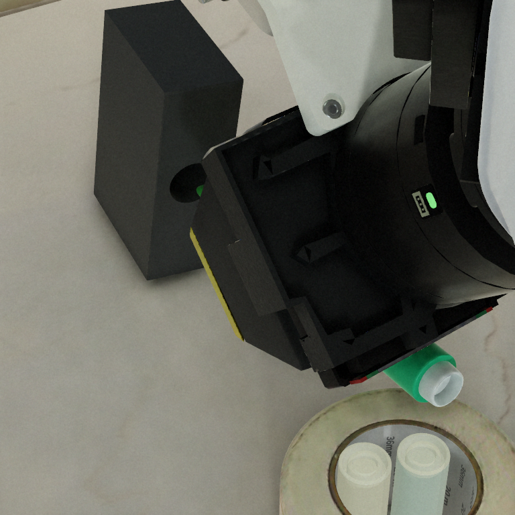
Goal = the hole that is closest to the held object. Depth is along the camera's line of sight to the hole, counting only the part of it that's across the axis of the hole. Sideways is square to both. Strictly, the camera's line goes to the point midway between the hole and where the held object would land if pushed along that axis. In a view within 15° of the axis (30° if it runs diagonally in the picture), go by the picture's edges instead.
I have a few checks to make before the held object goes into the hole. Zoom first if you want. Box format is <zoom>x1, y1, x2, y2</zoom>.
<zoom>140, 110, 250, 220</zoom>
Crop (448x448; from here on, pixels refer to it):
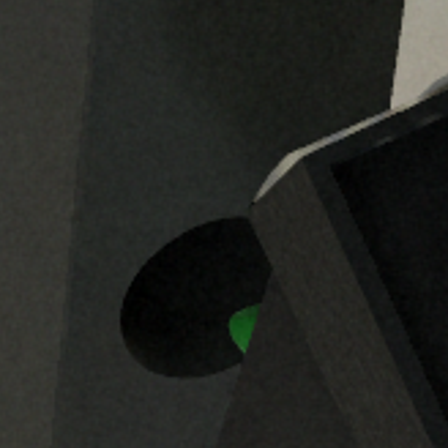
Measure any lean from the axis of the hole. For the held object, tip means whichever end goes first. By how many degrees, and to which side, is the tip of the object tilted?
11° to the left
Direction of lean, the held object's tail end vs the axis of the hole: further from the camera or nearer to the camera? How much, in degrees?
3° nearer
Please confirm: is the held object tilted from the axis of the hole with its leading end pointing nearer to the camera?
no
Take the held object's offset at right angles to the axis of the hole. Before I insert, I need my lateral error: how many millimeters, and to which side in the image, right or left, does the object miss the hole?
2 mm, right
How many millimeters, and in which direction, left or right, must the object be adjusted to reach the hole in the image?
2 mm, left
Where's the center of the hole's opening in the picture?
[212, 298]
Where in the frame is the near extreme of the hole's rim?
[171, 239]
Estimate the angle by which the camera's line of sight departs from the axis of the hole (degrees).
46
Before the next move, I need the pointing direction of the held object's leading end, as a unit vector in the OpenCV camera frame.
[-0.57, -0.48, 0.67]
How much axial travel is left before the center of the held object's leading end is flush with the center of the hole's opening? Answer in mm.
6 mm
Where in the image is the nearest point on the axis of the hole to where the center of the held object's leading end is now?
[244, 344]
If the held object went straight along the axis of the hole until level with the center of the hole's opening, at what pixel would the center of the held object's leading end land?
[216, 265]
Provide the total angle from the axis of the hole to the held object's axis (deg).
11
